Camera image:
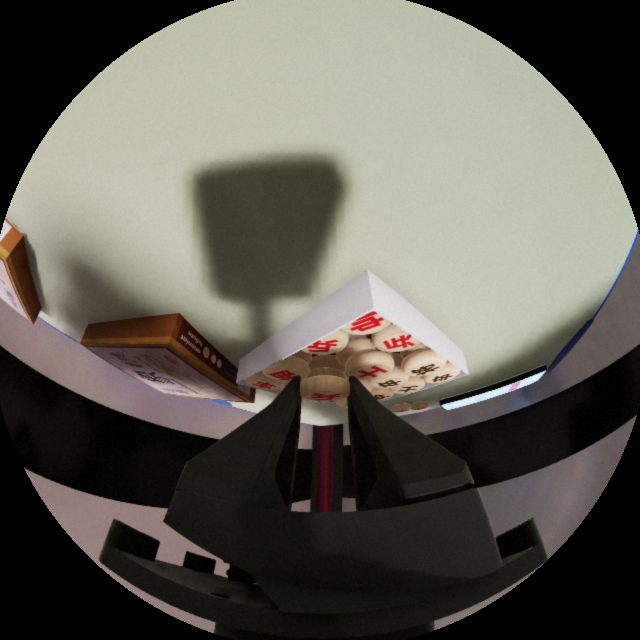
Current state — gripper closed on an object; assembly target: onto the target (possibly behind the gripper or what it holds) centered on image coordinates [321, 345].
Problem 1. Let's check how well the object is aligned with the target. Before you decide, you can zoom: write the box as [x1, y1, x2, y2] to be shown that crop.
[260, 310, 360, 410]
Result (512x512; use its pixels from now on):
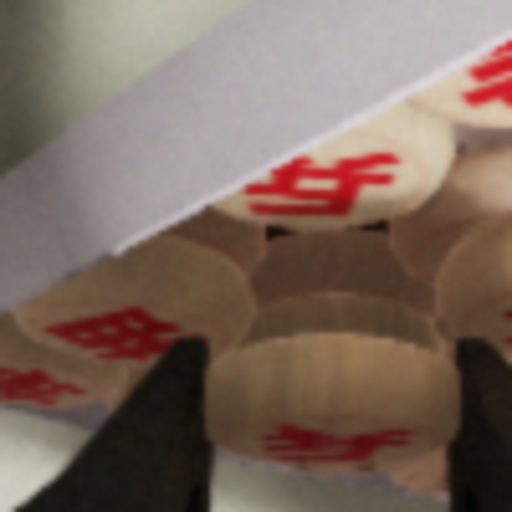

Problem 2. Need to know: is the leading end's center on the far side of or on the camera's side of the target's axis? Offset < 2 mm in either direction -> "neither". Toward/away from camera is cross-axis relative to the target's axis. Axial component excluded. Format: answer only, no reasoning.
far side

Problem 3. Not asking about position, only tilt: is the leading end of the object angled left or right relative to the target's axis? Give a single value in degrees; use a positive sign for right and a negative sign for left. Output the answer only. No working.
0

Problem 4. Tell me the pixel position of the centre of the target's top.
(312, 183)

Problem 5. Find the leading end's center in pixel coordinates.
(331, 366)

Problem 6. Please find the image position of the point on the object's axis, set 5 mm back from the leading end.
(331, 414)

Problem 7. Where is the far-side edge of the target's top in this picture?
(313, 237)

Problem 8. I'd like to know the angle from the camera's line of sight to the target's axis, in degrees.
63

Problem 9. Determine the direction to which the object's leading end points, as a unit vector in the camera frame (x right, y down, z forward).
[0.01, -0.85, 0.53]

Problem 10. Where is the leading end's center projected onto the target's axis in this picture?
(310, 316)

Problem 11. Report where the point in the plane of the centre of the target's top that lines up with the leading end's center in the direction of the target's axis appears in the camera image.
(332, 246)
